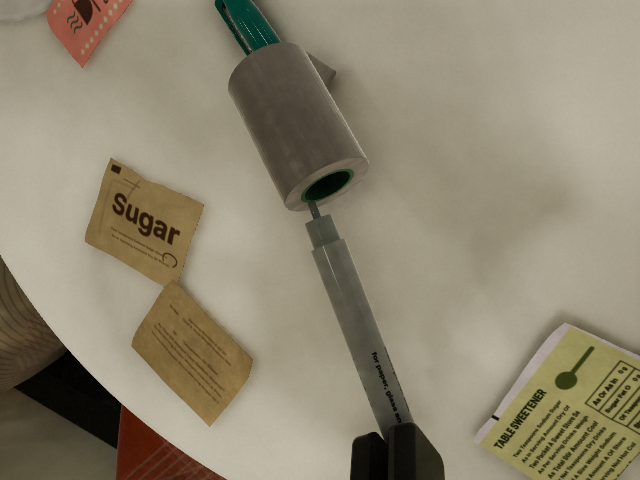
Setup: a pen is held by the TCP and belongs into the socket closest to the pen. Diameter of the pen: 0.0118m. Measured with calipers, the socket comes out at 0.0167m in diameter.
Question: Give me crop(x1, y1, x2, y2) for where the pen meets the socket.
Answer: crop(220, 140, 400, 320)
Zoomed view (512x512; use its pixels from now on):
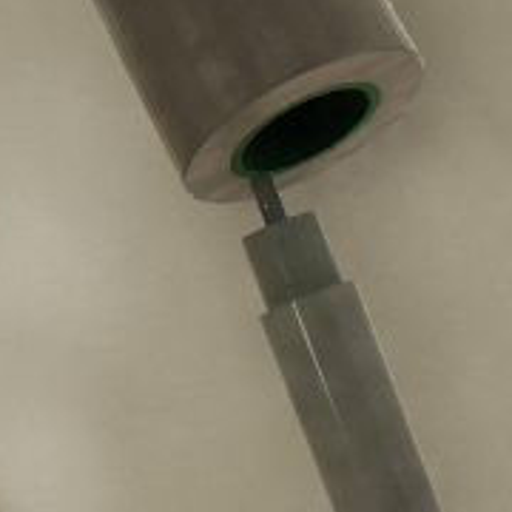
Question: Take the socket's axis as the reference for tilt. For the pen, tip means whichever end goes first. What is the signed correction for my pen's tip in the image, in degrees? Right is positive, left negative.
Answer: -7°
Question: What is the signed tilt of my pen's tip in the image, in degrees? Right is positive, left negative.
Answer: 7°
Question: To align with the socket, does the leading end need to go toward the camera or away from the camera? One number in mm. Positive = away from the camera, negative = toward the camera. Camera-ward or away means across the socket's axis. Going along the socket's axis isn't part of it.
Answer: +2.7
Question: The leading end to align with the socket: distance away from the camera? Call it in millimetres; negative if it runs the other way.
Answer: +2.7
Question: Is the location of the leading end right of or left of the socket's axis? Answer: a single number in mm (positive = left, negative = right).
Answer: +7.0
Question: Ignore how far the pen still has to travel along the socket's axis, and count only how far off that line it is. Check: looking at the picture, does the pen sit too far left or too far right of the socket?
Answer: Too far left
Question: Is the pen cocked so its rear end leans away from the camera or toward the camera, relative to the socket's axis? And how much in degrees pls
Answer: 11 degrees away
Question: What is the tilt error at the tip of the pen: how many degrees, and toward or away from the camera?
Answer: 11° toward the camera
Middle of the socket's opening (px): (306, 131)
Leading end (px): (257, 172)
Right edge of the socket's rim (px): (370, 97)
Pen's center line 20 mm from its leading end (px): (321, 337)
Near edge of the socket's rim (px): (294, 106)
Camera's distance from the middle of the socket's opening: 15.0 cm
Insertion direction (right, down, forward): [-0.44, -0.86, 0.27]
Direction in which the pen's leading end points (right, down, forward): [-0.36, -0.93, 0.07]
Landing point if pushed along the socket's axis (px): (247, 153)
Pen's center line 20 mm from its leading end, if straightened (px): (336, 325)
